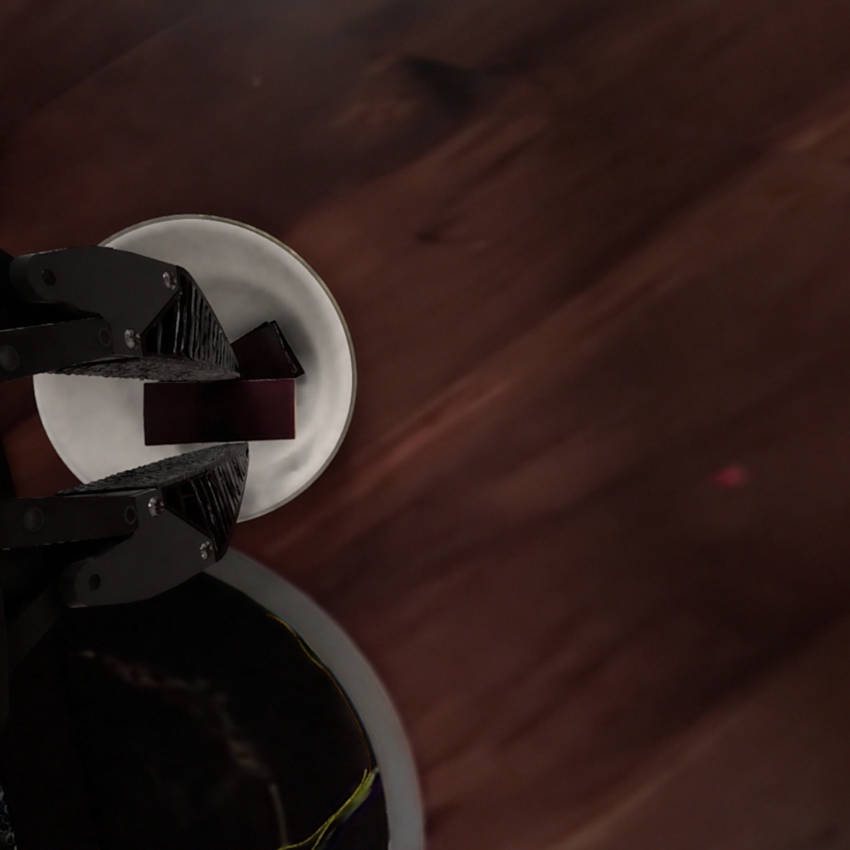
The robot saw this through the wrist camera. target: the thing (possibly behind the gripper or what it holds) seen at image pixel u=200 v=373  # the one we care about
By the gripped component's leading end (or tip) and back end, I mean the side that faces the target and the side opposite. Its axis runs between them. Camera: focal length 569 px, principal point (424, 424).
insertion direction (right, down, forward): [-0.12, -0.06, 0.99]
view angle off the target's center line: 15°
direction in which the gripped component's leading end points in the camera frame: [-0.11, -0.06, 0.99]
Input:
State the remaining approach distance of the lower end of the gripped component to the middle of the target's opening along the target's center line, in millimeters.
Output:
Unclear from nearly end-on: probably 0 to 23 mm. A look from the side would settle it.
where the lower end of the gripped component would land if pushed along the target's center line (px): (224, 411)
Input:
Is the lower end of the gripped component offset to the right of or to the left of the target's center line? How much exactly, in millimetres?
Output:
right, 8 mm
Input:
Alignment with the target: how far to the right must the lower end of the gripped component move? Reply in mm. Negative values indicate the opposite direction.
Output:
-8
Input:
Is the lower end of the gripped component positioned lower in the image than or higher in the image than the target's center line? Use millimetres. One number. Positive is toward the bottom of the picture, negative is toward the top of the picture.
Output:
14
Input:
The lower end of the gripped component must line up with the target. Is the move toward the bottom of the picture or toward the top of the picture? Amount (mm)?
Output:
up, 14 mm
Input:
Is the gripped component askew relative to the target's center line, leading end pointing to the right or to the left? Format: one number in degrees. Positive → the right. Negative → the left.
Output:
0
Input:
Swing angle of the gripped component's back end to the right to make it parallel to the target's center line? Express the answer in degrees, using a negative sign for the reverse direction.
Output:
0
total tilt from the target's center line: 0°
